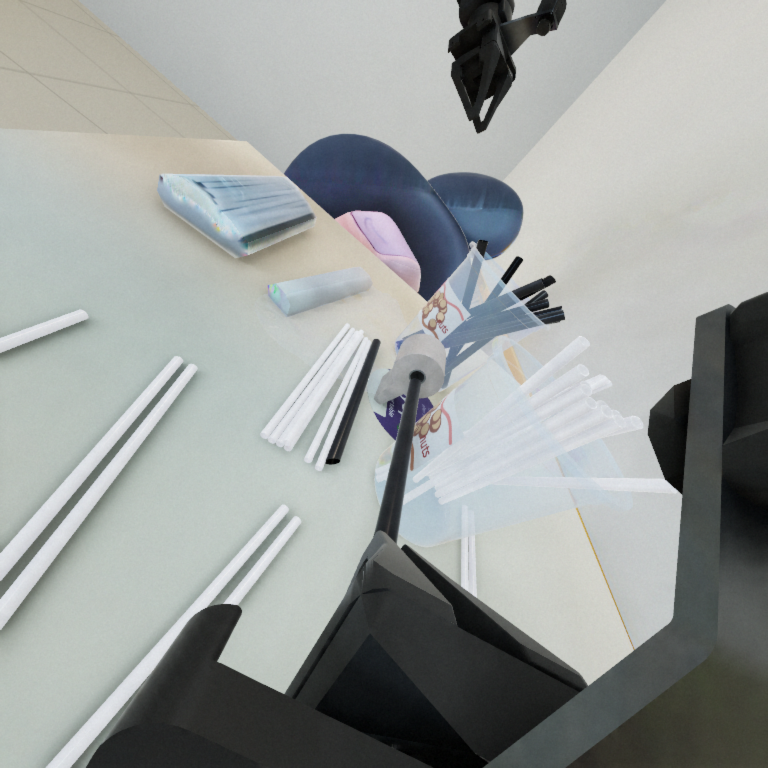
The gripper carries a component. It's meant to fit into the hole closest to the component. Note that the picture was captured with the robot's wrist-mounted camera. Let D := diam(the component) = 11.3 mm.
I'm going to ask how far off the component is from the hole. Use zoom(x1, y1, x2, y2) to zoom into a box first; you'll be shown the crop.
zoom(370, 350, 470, 450)
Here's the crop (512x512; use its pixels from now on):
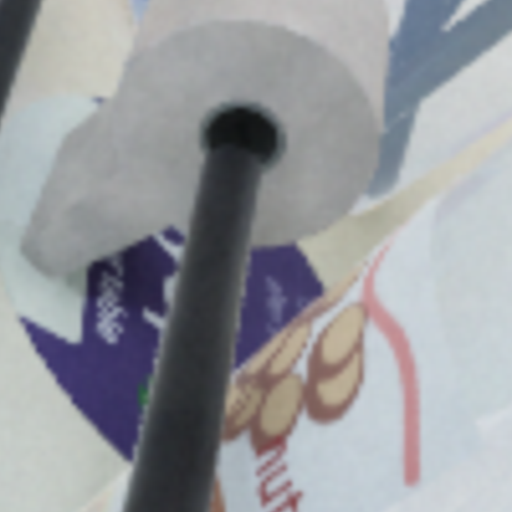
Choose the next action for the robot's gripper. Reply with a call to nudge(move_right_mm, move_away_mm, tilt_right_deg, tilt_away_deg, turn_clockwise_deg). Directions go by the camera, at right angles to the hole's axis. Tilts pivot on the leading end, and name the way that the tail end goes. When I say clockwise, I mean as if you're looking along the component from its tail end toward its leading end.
nudge(0.7, 0.1, -1, 7, 0)
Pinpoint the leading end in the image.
(230, 172)
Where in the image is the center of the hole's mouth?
(242, 138)
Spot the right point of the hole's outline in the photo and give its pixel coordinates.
(277, 146)
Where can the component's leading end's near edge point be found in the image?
(236, 145)
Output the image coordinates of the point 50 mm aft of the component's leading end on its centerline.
(204, 308)
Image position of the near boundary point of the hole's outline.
(249, 108)
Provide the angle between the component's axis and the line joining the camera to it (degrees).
26°
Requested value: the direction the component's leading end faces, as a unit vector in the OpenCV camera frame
[0.17, -0.43, 0.88]
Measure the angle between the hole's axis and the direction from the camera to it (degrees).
32°
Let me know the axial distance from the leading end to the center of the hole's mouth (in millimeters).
12.6 mm
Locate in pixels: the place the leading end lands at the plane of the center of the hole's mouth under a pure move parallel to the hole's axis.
(238, 137)
